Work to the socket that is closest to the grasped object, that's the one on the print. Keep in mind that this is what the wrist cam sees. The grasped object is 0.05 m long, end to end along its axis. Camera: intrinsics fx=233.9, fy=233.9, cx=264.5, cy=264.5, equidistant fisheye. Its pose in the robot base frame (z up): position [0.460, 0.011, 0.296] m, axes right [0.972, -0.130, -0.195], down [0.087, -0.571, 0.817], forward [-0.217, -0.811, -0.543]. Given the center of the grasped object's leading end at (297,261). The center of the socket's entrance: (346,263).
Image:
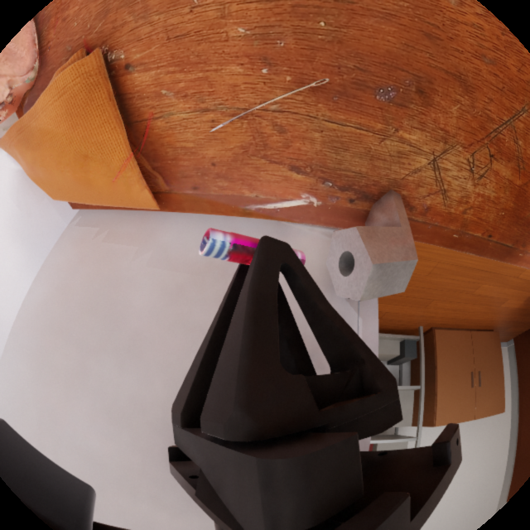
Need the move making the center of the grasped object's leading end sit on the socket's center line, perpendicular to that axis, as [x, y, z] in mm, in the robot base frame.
[0.8, -1.5, 2.9]
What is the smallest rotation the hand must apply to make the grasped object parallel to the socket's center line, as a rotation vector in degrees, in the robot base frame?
[9, -1, 20]
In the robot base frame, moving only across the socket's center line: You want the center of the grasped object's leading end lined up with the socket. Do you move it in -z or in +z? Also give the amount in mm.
+z, 2.9 mm
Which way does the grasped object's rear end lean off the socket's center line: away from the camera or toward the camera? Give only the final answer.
Toward
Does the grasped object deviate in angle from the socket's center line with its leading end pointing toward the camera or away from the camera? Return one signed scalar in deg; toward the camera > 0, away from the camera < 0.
-18
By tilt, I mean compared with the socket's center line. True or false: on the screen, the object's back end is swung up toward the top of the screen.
True
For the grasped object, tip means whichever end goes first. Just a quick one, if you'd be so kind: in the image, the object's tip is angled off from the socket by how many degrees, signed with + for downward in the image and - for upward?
+12°
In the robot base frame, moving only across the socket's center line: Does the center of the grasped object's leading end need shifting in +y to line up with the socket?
No
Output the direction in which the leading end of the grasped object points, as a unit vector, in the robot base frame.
[0.69, -0.64, -0.33]
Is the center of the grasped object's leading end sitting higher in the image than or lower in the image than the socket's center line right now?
Higher
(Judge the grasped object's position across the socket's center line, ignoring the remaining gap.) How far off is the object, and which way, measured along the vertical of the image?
3.3 mm toward the top
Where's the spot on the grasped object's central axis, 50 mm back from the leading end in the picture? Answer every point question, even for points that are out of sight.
(204,241)
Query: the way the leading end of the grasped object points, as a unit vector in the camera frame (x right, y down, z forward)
[0.82, 0.16, 0.55]
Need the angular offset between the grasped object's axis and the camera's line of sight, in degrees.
49 deg
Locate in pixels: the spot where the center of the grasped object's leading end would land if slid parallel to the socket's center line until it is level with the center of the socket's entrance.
(345,258)
